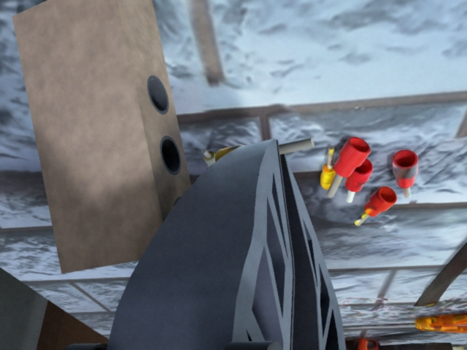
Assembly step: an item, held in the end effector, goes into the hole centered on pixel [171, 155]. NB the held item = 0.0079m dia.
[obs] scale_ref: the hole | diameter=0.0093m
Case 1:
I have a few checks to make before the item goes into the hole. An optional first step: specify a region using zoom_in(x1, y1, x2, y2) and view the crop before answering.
zoom_in(90, 80, 290, 280)
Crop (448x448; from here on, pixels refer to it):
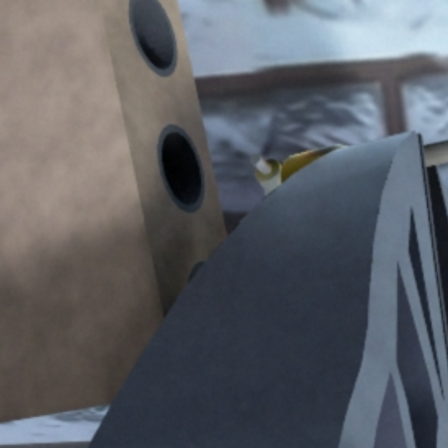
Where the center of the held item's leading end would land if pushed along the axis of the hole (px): (223, 204)
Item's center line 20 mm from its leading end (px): (439, 151)
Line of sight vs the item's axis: 62°
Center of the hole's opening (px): (182, 168)
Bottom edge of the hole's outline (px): (191, 205)
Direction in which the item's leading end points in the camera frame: [-0.87, 0.20, 0.45]
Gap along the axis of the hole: 10.6 mm
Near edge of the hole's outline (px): (164, 172)
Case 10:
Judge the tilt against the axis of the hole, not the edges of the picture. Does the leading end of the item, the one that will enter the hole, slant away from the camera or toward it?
away
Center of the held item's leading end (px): (296, 186)
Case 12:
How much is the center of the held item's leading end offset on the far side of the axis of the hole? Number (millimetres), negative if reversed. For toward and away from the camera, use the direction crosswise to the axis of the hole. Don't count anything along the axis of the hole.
9.0
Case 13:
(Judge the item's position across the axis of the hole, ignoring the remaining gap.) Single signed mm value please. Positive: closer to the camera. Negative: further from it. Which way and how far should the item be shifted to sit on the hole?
9.0
